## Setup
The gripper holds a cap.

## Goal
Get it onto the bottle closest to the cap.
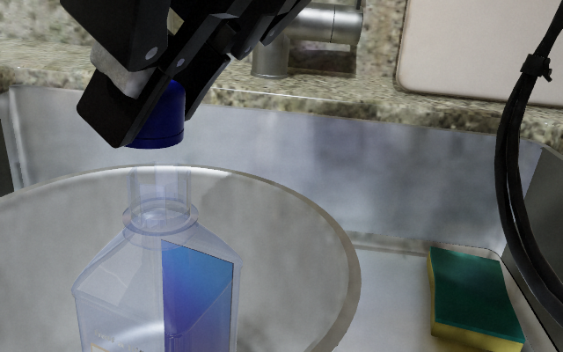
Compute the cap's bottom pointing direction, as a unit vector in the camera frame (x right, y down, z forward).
[-0.15, 0.89, 0.42]

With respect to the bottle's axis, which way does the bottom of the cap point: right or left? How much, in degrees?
3 degrees left

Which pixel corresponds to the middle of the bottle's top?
(159, 172)

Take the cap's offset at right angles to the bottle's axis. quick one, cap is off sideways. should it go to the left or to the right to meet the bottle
to the right

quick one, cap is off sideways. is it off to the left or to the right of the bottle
to the left

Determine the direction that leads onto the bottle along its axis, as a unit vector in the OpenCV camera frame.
[-0.09, 0.91, 0.42]

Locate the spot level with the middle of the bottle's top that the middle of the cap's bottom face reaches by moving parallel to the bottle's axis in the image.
(146, 165)

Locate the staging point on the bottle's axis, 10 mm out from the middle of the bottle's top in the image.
(158, 150)

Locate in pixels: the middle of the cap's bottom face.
(144, 134)

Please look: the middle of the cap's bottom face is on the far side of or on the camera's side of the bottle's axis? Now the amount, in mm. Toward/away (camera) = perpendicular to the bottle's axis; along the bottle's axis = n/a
7 mm to the far side

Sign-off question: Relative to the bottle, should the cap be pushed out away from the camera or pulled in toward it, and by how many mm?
In toward the camera, 7 mm

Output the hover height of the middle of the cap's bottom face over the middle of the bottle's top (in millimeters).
14
